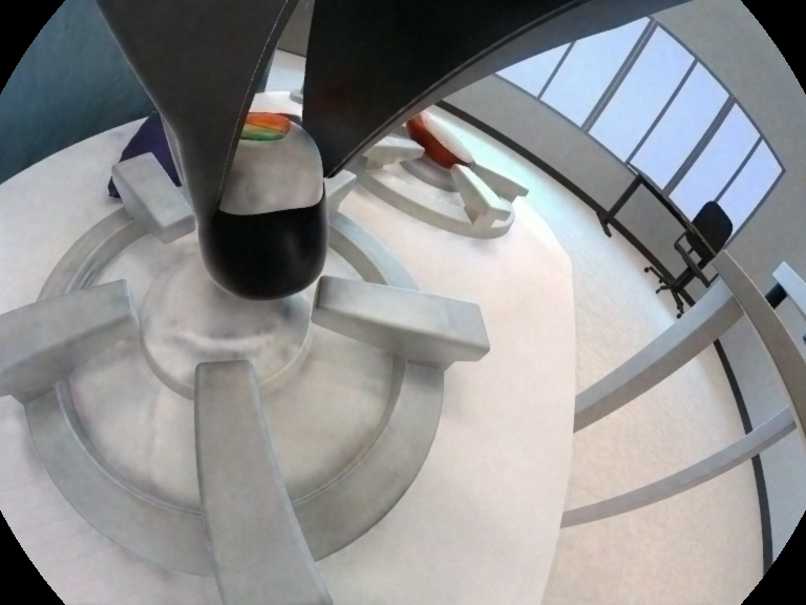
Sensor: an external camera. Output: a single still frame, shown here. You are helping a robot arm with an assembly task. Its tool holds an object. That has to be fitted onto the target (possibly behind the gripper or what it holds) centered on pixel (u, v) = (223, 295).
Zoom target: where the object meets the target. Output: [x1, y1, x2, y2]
[70, 50, 490, 470]
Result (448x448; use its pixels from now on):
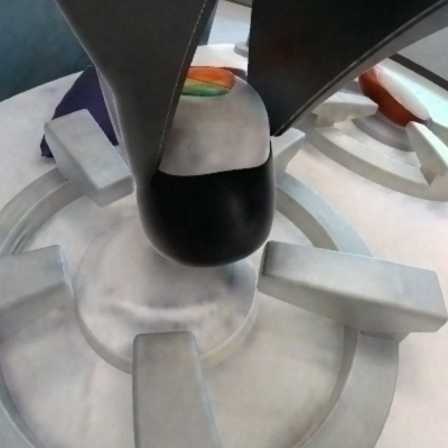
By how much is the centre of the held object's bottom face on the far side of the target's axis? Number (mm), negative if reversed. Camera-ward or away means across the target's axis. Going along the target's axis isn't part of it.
3.1
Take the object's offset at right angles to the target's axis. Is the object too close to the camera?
No.
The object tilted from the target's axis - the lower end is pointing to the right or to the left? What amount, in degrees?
4° right
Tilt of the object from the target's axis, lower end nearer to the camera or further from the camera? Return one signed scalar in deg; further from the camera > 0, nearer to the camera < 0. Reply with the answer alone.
-4
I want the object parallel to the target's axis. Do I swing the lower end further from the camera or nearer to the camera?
further
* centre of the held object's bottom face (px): [204, 213]
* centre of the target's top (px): [163, 262]
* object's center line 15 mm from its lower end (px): [206, 153]
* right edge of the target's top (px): [234, 262]
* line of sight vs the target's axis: 40°
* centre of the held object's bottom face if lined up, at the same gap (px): [161, 222]
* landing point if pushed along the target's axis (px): [200, 252]
